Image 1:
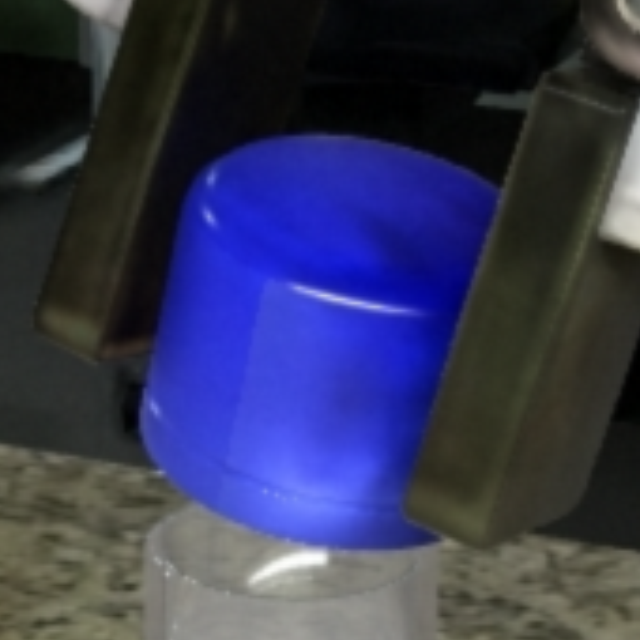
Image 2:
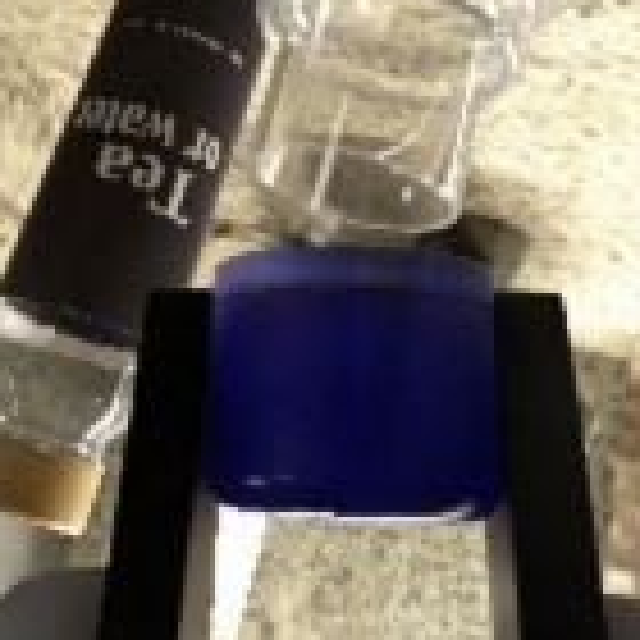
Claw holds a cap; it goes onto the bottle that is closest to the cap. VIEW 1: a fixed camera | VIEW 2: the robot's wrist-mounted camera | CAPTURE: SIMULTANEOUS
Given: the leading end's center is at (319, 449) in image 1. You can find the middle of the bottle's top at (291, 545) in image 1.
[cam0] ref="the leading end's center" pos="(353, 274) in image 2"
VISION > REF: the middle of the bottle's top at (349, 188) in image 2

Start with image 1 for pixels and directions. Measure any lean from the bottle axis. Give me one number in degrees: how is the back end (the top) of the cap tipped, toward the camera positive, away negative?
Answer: +9.9°
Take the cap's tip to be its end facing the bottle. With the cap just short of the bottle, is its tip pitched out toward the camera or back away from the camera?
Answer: Back away from the camera
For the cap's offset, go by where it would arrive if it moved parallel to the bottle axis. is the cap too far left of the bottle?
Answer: no
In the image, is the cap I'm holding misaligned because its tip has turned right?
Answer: No
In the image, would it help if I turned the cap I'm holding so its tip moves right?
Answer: Yes
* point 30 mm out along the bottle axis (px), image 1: (297, 209)
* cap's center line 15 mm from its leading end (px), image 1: (352, 294)
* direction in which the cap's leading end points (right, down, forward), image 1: [-0.15, 0.87, 0.48]
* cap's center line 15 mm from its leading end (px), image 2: (353, 423)
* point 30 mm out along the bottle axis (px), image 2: (280, 467)
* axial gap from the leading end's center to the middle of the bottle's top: 9.5 mm
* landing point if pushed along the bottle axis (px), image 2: (372, 194)
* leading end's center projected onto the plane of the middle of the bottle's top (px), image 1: (317, 553)
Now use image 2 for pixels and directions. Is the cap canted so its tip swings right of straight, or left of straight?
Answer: Left
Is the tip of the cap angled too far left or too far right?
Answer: Too far left
